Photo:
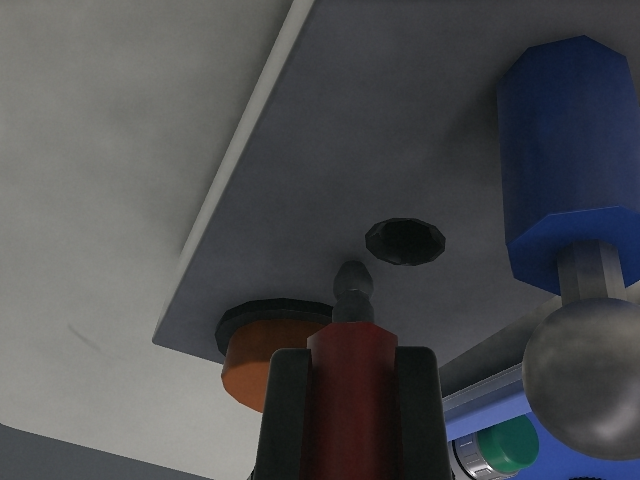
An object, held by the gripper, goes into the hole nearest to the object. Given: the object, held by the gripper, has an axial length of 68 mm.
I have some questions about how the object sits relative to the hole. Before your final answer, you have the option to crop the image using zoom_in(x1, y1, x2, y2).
zoom_in(190, 150, 490, 450)
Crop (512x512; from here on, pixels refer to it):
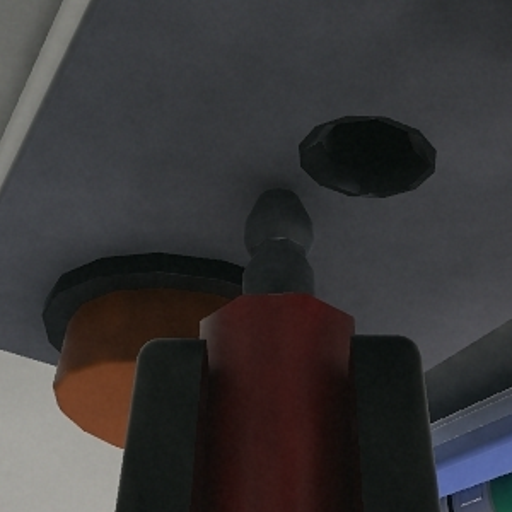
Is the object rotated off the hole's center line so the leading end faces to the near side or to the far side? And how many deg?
far side, 4 degrees
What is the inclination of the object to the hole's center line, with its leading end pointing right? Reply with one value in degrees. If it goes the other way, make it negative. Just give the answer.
-6
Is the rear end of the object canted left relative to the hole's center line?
no
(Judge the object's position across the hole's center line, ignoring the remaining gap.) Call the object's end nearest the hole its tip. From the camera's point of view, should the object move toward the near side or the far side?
Toward the near side.
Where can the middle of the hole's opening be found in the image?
(366, 158)
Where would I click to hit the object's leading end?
(278, 199)
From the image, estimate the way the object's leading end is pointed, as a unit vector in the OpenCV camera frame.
[0.04, -0.76, 0.65]
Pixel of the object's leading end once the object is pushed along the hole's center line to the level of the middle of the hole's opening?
(279, 192)
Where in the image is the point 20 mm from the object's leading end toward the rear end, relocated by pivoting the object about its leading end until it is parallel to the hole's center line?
(259, 354)
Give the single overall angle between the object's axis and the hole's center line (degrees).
7 degrees
